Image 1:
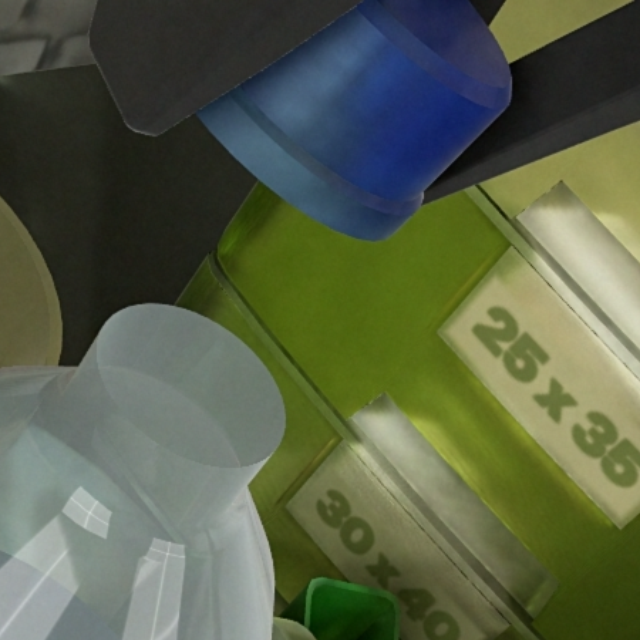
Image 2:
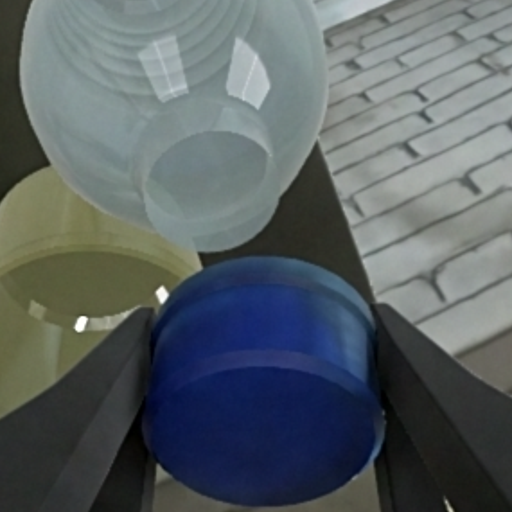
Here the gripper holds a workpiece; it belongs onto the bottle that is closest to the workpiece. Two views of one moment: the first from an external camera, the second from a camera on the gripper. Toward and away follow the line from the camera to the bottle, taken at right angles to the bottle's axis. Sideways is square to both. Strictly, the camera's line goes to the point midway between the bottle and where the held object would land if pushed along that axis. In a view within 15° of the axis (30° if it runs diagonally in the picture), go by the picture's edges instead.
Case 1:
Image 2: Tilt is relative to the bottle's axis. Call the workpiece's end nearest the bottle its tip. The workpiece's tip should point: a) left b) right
a

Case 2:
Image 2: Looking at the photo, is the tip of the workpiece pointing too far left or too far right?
It's pointing too far right.

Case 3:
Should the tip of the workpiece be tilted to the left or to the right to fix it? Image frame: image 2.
The tip should be tilted to the left.

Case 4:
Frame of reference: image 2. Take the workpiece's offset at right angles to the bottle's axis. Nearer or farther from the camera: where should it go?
nearer
